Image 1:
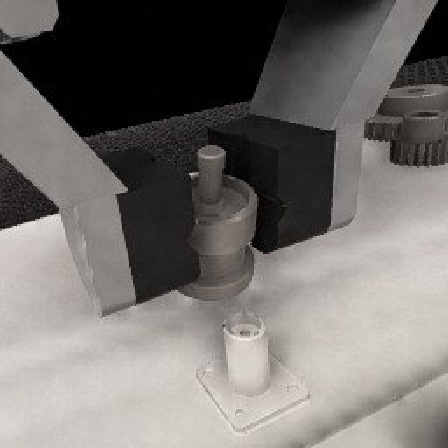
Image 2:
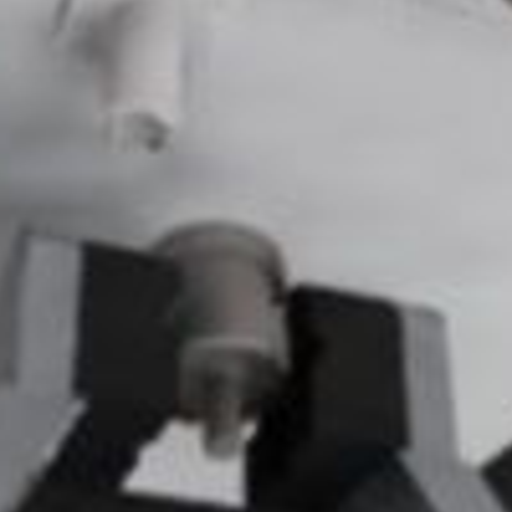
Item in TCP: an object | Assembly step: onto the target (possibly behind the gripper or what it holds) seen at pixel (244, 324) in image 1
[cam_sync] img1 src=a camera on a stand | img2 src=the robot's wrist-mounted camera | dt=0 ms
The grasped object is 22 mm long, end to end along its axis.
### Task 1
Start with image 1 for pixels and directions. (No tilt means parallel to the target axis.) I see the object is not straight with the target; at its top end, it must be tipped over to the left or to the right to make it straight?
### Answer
It must be tipped to the left.
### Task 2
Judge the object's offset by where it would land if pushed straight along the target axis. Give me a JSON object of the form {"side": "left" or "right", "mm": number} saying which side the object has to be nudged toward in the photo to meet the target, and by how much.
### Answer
{"side": "right", "mm": 5.4}
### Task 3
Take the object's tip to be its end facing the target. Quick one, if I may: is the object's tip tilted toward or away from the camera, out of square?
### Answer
Away
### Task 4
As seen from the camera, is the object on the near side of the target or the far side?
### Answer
near
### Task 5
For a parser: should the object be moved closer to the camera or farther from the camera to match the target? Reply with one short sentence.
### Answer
It should be moved farther from the camera.
